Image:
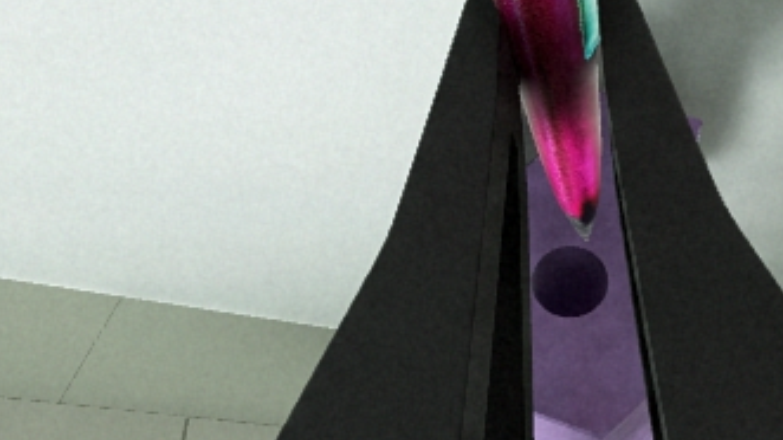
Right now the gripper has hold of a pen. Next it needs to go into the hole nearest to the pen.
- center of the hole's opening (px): [570, 281]
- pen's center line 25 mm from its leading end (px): [577, 189]
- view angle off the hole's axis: 26 degrees
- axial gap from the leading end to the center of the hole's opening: 7.1 mm
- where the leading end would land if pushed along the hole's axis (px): [584, 257]
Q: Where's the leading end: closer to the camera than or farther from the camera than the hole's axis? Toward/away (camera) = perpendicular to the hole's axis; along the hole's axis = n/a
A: farther
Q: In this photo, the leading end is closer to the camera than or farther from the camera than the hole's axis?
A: farther
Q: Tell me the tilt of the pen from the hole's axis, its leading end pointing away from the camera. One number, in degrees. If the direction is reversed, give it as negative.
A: 12
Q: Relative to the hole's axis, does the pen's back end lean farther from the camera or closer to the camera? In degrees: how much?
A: 12 degrees closer
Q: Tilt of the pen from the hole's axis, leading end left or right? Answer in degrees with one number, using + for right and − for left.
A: 4
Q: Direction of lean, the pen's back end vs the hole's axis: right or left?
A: left
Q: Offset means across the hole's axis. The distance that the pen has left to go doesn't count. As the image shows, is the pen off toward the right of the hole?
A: Yes
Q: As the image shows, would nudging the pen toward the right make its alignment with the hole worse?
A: Yes
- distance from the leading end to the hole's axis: 5.3 mm
